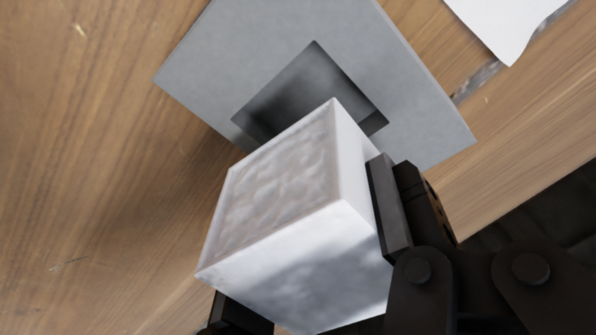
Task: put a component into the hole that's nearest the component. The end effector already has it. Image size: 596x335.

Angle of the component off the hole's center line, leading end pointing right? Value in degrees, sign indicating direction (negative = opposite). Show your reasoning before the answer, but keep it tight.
Leading end at (317, 175)
50 mm back along its center line: (317, 285)
If it were straight, that would be at (315, 286)
The difference has a component of 2.0 px right
At about 3.34 px/mm, that's 2.0 / 3.34 = 0.6 mm
Its rear end leans asin(0.6 / 50) = 1° that way, so its leading end points left
=> -1
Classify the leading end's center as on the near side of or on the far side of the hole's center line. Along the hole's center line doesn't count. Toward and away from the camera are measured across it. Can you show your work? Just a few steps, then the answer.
Leading end at (317, 175), hole at (308, 121)
Gap along the axis ≈ 30.9 mm
Pushed straight in, it lands at (317, 133)
Its miss has a component of 12.6 px to the far side
Scale that way ≈ 1.74 px/mm
Offset = 12.6 / 1.74 = 7.2 mm
=> Far side
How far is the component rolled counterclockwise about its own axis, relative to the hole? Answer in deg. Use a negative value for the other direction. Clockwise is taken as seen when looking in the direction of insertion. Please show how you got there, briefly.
Across its leading end, its midline runs from (269, 202) to (373, 143)
Matched to the hole, that would run from (273, 205) to (369, 139)
So it's rolled about 5° clockwise
=> -5
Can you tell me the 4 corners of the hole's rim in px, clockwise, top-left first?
(229, 119), (314, 39), (390, 122), (305, 180)
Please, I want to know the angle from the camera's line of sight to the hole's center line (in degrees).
32
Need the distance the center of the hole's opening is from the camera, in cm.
15.6 cm
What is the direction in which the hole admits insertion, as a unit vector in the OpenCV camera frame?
[0.06, -0.65, 0.76]
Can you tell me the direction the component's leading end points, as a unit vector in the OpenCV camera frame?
[0.04, -0.64, 0.77]
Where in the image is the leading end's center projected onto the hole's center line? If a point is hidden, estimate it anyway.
(306, 162)
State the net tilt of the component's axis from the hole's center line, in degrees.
1
